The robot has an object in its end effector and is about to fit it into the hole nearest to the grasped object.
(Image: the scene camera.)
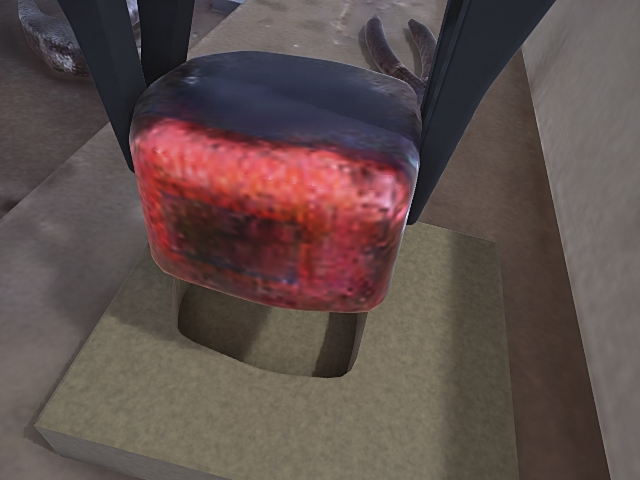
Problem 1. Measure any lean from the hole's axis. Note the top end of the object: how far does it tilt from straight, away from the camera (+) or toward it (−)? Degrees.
9°

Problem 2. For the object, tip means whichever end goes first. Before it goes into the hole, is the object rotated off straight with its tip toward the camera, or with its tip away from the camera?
It's rotated with its tip toward the camera.

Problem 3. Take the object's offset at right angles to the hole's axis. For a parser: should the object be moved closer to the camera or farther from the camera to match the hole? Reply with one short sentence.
It should be moved farther from the camera.

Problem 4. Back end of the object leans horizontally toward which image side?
Left

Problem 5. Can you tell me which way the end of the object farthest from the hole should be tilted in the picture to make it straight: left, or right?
Right

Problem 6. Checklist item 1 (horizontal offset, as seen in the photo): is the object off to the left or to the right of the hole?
Left

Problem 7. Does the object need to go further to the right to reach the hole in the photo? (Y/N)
Y

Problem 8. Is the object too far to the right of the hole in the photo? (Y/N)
N
